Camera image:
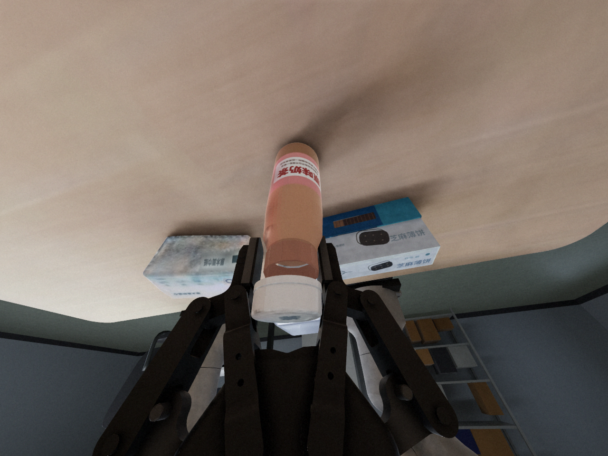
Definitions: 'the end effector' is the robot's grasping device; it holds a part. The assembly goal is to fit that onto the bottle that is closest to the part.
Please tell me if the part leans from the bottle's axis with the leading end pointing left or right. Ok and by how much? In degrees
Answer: 0°
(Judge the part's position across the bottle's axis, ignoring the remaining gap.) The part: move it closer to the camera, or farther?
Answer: Closer
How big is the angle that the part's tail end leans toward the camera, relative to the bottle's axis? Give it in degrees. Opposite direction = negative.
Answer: -7
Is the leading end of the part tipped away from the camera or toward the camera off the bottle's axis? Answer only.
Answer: toward
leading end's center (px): (288, 286)
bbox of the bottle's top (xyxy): [263, 260, 318, 287]
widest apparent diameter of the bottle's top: 55 px
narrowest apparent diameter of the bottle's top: 27 px
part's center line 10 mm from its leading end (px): (288, 304)
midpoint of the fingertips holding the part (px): (288, 248)
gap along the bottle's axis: 6.6 mm
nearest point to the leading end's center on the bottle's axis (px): (291, 285)
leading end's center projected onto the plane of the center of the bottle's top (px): (288, 277)
